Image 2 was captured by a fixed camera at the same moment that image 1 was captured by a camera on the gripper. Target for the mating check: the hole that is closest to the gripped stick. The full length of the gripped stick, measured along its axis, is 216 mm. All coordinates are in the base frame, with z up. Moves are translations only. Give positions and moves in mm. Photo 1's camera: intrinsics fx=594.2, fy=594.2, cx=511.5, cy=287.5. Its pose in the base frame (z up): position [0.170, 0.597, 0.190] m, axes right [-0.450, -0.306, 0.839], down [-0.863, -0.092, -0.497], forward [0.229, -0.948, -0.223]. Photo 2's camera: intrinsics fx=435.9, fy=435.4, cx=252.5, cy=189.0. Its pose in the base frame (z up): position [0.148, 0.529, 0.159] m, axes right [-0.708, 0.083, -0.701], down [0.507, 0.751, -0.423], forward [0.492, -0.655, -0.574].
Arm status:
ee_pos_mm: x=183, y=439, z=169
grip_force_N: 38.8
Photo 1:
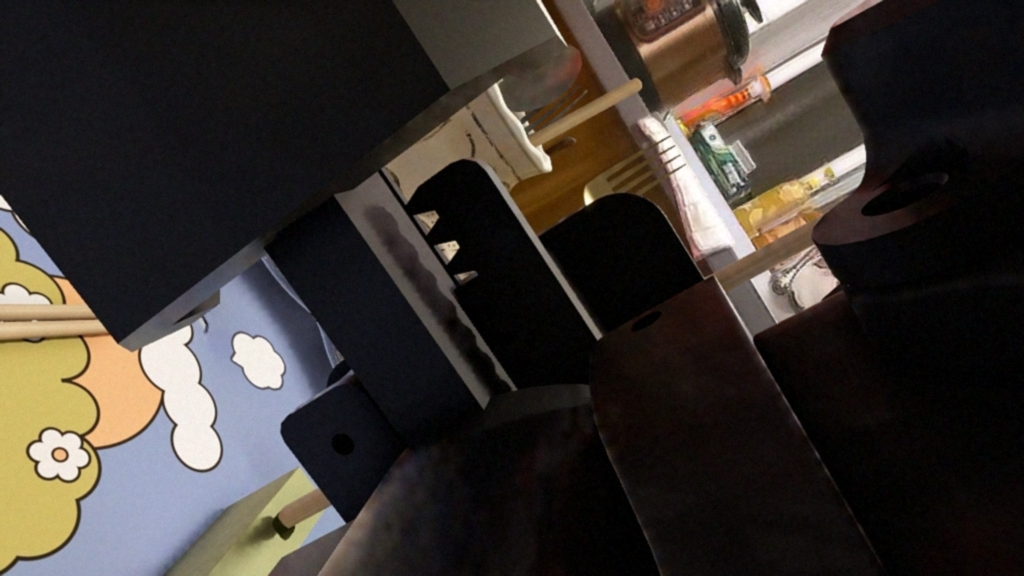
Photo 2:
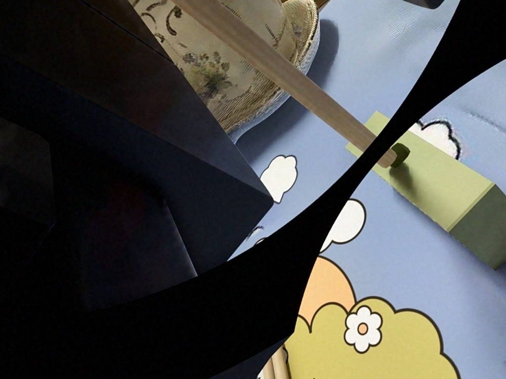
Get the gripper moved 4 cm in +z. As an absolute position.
x=183, y=439, z=209
